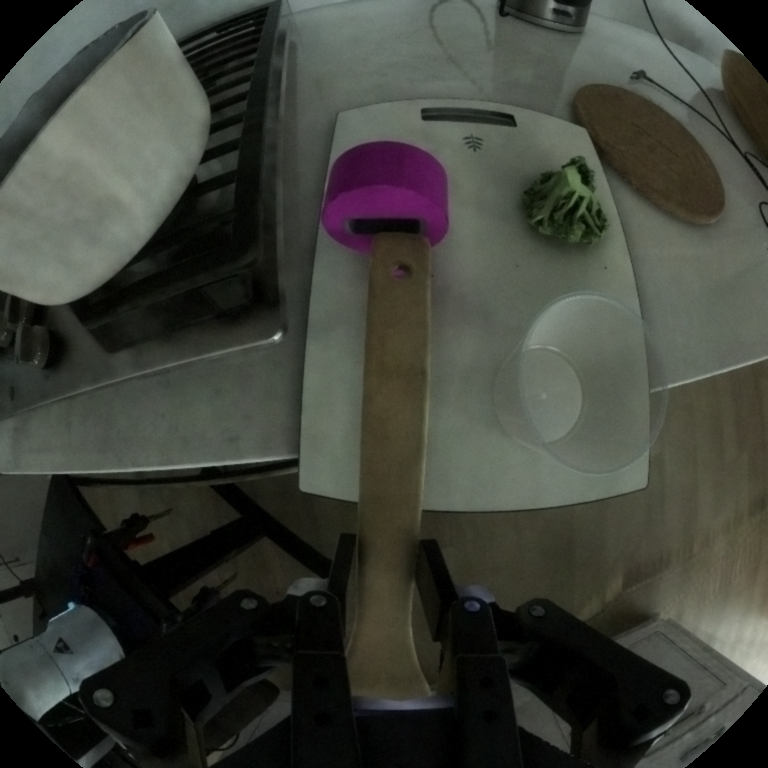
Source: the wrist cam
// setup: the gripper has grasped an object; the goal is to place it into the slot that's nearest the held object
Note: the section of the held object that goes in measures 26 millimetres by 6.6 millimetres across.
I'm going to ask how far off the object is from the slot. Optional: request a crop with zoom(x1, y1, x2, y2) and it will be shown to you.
zoom(230, 170, 550, 490)
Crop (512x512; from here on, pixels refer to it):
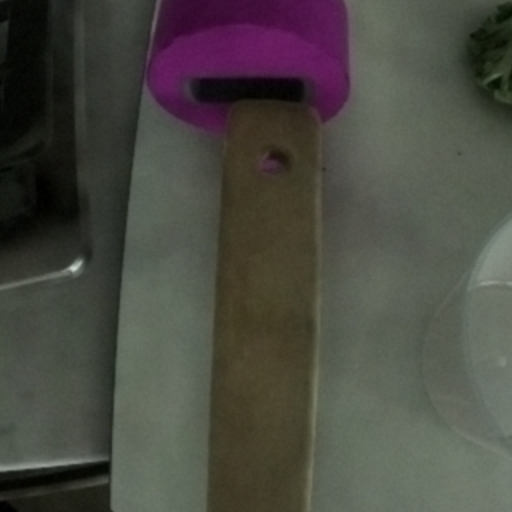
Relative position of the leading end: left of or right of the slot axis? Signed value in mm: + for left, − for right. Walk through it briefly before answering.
Leading end at x=274, y=103, slot at x=247, y=90
Gap along the axis ≈ 1.6 mm
Pushed straight in, it lands at x=275, y=98
Its miss has a component of 28.4 px right
Scale that way ≈ 3.62 px/mm
Offset = 28.4 / 3.62 = 7.8 mm
Final answer: -7.8
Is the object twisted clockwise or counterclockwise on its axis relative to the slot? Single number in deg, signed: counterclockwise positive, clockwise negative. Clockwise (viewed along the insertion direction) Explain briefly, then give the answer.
Across its leading end, its midline runs from x=235, y=101 to x=313, y=106
Matched to the slot, that would run from x=236, y=103 to x=314, y=104
So it's rolled about 7° clockwise
Final answer: -7
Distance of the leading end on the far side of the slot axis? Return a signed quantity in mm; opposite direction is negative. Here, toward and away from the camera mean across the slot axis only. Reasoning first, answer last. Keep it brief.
Leading end at x=274, y=103, slot at x=247, y=90
Gap along the axis ≈ 1.6 mm
Pushed straight in, it lands at x=275, y=98
Its miss has a component of 6.5 px farther from the camera
Scale that way ≈ 1.92 px/mm
Offset = 6.5 / 1.92 = 3.4 mm
Final answer: +3.4
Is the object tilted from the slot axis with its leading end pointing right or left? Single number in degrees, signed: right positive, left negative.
-1
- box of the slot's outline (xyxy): [186, 79, 305, 103]
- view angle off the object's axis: 57 degrees
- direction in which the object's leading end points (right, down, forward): [0.05, -0.99, 0.13]
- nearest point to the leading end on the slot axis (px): x=246, y=95
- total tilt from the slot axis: 1 degree
